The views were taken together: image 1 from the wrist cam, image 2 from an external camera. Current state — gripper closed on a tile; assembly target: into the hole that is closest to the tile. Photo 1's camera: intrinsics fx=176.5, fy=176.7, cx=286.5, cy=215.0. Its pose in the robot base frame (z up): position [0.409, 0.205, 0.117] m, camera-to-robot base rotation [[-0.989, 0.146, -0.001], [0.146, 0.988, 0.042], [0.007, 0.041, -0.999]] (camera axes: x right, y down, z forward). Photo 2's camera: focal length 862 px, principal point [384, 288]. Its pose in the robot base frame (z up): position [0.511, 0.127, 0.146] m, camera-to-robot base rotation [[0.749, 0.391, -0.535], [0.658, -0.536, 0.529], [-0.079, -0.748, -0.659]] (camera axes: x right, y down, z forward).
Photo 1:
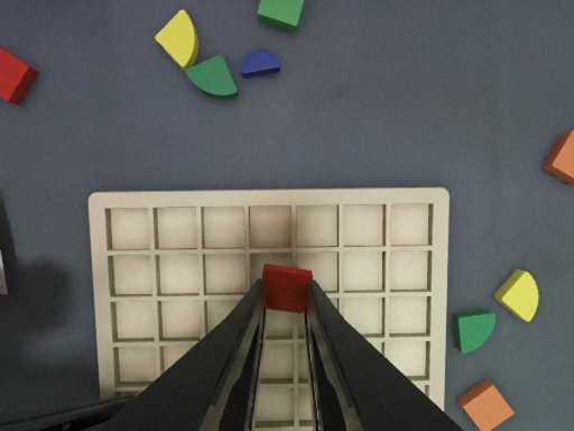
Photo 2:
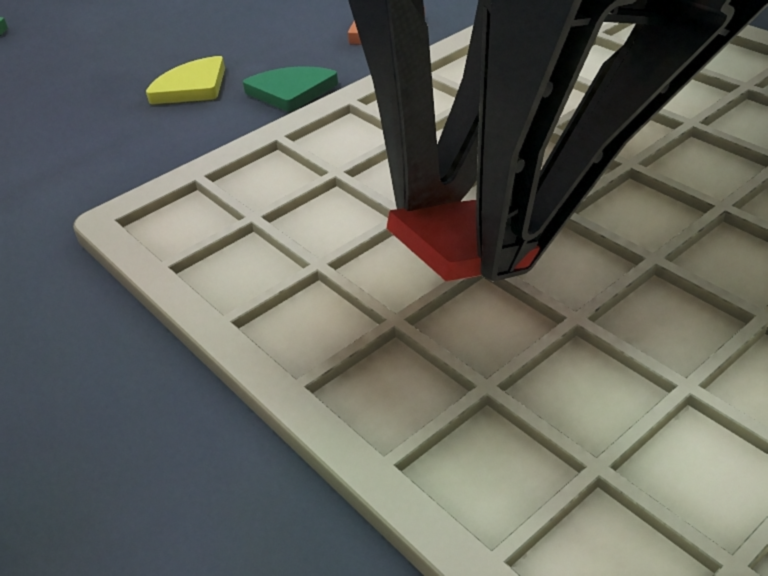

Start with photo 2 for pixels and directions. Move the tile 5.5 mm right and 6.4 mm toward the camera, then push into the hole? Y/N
No. Swing the tile's back end 12 deg left and 12 deg toward the camera, pivoting on its leading end. Turn it 11 deg counterclockwise, as seen from its back end. Then make that move, and guide it straight in.

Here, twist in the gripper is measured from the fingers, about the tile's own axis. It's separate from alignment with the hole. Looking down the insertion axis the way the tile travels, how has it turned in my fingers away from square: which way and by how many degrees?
Clockwise, 10 degrees
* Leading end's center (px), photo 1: [284, 285]
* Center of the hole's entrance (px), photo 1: [271, 273]
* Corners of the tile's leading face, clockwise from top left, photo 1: [264, 262], [312, 270], [302, 306], [258, 300]
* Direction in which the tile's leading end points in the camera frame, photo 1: [0.00, -0.33, 0.94]
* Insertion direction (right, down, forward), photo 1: [-0.01, -0.04, 1.00]
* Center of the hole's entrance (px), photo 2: [484, 318]
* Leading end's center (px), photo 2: [459, 247]
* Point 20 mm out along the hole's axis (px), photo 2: [484, 252]
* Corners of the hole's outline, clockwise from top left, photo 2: [404, 319], [483, 266], [566, 318], [486, 378]
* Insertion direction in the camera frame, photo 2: [0.08, 0.75, 0.66]
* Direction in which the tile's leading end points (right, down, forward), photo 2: [-0.15, 0.85, 0.50]
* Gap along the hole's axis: 16.3 mm
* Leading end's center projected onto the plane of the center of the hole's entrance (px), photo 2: [461, 300]
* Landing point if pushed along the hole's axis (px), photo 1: [284, 274]

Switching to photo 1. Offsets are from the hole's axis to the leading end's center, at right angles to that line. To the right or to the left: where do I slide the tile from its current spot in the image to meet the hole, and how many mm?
To the left, 8.4 mm

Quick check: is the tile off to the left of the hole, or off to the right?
It's off to the right.
